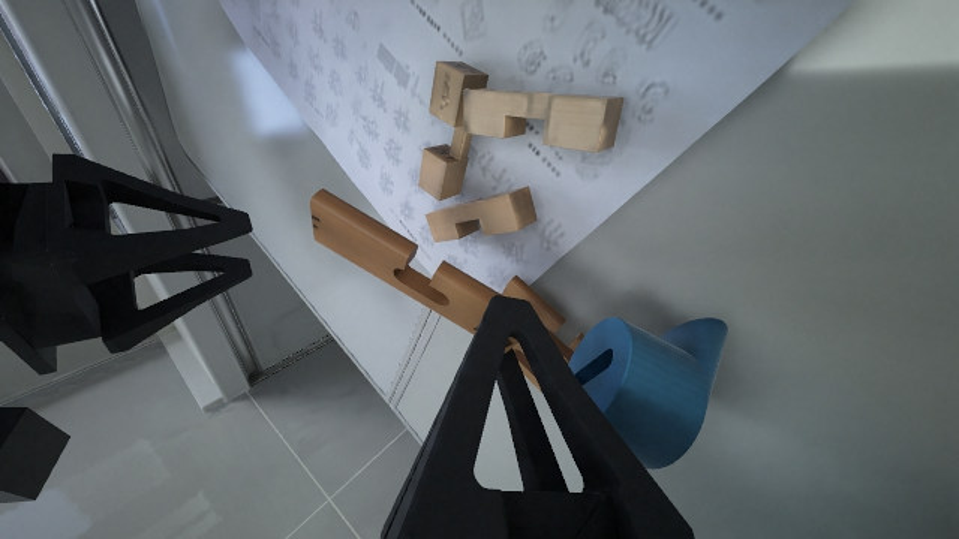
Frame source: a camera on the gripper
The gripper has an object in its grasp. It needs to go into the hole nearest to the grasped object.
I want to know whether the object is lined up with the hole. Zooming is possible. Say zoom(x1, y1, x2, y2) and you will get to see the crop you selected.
zoom(300, 120, 690, 510)
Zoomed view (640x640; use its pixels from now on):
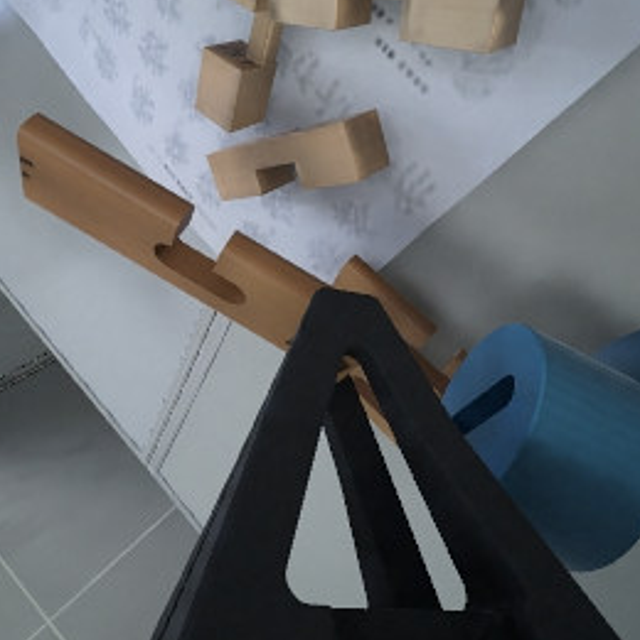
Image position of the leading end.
(361, 353)
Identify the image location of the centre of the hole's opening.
(477, 411)
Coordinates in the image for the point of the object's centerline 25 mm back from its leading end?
(272, 300)
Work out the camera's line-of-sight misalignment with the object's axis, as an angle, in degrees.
78
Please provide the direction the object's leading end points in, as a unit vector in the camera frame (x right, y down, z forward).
[0.86, 0.51, 0.01]
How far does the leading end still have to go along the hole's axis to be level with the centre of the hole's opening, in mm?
31.9 mm
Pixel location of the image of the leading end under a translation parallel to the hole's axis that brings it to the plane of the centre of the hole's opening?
(477, 412)
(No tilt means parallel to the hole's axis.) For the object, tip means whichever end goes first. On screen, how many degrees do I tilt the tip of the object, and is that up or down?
4°, up
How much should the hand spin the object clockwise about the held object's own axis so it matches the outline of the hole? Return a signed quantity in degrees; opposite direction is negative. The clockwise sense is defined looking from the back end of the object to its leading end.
-8
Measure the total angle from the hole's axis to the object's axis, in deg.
4
